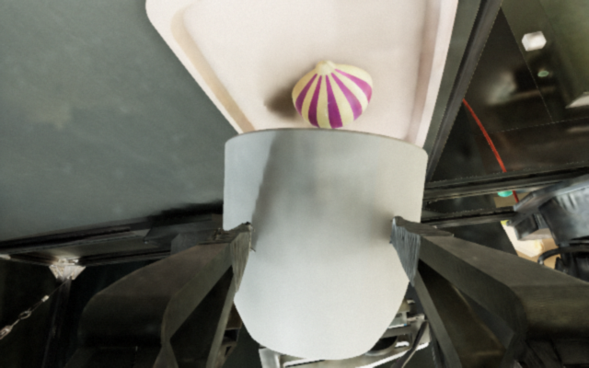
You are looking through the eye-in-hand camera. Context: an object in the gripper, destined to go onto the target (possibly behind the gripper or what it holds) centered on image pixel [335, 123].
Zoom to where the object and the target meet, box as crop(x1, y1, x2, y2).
crop(200, 10, 500, 310)
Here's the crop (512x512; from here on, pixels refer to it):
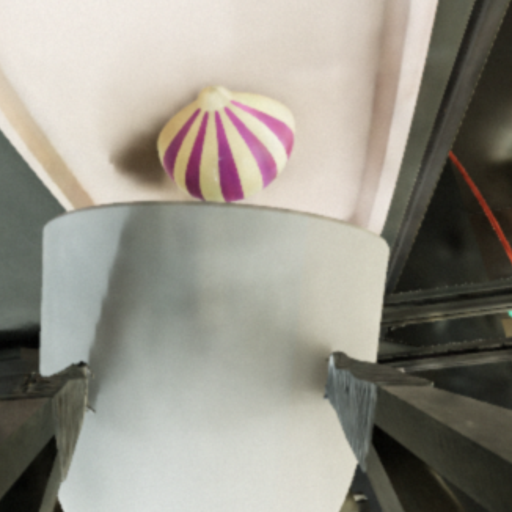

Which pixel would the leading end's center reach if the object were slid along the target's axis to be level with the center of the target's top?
(205, 194)

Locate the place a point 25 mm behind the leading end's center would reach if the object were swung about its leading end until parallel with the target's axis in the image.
(217, 306)

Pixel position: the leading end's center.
(211, 245)

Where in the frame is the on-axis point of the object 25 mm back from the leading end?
(206, 311)

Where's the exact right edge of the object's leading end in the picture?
(382, 253)

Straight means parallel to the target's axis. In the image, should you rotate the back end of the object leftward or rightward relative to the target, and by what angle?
Rightward, 10°

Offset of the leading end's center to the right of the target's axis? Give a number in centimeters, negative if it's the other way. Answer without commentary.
-1.04

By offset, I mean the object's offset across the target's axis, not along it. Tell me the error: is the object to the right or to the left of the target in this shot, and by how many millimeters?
To the left, 10.4 millimeters

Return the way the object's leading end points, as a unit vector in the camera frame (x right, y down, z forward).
[0.08, -0.99, 0.12]

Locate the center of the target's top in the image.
(232, 192)

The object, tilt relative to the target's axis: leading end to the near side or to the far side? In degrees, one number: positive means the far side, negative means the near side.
-15

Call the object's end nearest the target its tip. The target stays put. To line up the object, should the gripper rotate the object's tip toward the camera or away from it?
Rotate the tip 15° away from the camera.
